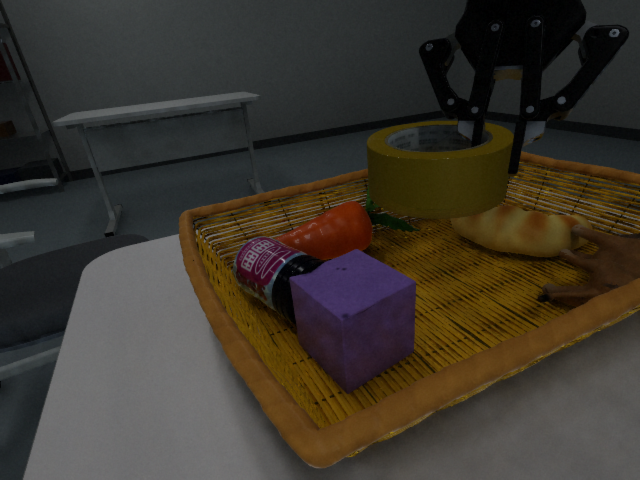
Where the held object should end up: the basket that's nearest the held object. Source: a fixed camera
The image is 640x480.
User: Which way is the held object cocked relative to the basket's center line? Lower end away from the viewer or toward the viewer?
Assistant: away
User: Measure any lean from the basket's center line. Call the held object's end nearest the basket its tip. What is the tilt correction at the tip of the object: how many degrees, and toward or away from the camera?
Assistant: 3° toward the camera
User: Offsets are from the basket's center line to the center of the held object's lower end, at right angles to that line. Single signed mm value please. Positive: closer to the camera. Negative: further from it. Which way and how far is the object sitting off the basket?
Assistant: -18.7
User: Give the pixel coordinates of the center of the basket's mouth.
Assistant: (438, 210)
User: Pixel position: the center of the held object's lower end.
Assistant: (434, 189)
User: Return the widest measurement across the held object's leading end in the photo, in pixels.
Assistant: 137 px
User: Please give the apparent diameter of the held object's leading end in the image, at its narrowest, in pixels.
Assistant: 51 px
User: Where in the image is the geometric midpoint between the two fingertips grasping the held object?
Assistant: (492, 173)
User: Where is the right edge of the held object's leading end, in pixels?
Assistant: (505, 190)
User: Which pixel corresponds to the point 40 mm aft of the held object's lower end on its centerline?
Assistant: (436, 143)
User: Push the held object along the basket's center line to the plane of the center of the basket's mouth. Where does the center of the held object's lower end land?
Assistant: (433, 201)
